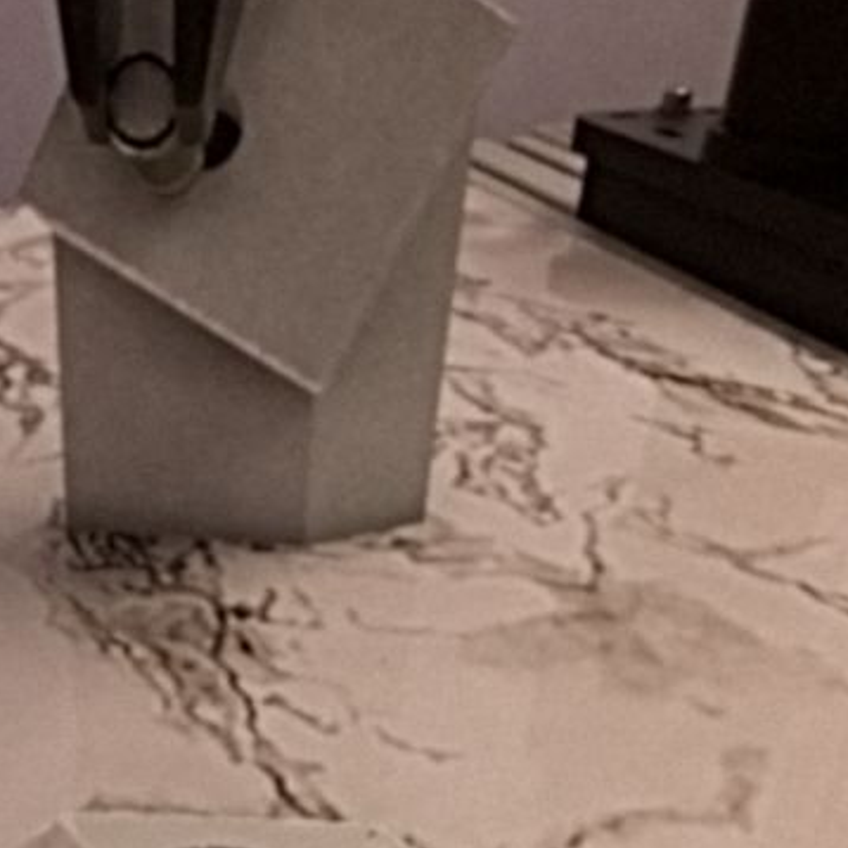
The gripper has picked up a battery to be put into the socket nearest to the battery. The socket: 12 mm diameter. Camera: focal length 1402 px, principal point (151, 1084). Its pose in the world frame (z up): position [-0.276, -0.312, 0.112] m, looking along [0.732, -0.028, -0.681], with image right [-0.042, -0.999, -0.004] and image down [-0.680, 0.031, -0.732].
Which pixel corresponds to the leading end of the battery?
(170, 159)

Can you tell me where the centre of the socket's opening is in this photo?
(203, 122)

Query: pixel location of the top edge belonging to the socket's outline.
(203, 73)

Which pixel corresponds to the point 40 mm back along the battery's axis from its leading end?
(143, 104)

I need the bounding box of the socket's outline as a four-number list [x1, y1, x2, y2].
[162, 74, 243, 170]

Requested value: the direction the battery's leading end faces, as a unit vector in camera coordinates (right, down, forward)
[0.09, -0.42, 0.90]

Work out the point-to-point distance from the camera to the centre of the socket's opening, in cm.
25.3 cm

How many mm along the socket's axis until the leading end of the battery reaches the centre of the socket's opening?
Can't tell exactly when looking along the axis: roughly 0 to 20 mm. A side view would help.

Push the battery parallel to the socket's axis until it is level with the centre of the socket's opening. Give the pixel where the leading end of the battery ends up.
(170, 160)

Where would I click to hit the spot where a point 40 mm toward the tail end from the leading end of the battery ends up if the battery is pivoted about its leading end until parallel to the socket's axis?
(151, 106)

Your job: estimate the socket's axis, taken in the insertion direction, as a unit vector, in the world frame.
[0.95, -0.11, -0.30]

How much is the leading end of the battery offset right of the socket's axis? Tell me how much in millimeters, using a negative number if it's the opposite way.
-5

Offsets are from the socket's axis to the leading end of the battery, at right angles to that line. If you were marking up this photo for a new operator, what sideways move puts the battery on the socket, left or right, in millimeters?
Right, 5 mm

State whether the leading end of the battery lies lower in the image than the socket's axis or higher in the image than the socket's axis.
Lower

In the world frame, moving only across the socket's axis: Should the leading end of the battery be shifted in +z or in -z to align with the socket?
+z

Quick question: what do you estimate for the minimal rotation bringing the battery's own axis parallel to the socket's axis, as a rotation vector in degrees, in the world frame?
[0, 0, 1]

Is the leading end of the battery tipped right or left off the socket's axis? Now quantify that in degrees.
Right, 1°

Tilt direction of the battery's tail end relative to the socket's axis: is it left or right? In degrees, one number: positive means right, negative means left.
-1
